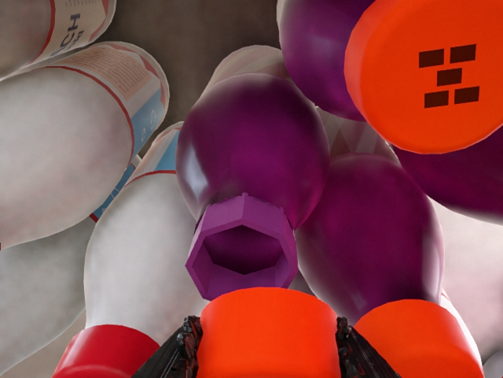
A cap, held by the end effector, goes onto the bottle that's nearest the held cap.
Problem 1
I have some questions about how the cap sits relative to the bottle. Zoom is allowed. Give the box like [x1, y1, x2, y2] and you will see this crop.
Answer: [130, 78, 430, 378]
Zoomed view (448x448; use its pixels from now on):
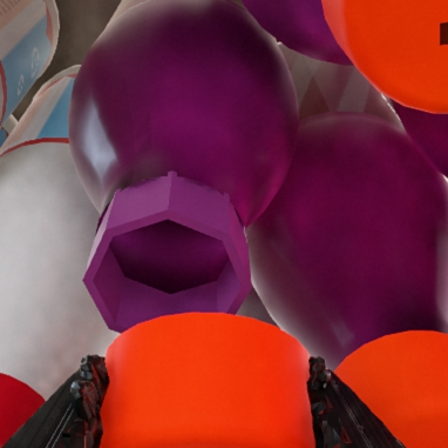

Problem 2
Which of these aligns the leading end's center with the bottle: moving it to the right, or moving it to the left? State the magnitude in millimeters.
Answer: 6 mm left

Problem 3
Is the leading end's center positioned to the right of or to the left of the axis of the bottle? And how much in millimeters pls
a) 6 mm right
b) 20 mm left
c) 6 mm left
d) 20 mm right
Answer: a

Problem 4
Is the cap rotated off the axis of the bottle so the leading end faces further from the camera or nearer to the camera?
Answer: nearer

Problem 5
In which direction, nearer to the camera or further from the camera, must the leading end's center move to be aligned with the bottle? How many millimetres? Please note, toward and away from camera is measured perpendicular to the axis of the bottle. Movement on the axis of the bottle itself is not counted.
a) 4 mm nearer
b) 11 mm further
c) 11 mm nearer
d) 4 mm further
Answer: c

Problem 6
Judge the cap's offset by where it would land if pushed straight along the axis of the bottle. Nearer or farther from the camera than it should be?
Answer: farther
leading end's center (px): (207, 370)
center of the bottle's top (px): (166, 283)
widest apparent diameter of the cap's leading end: 209 px
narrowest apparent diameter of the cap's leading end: 104 px
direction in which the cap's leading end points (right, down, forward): [0.04, -0.70, 0.71]
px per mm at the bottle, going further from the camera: 5.6
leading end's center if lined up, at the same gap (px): (164, 310)
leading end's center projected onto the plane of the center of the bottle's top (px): (207, 341)
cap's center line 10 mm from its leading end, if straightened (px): (207, 425)
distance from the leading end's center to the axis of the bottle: 12 mm
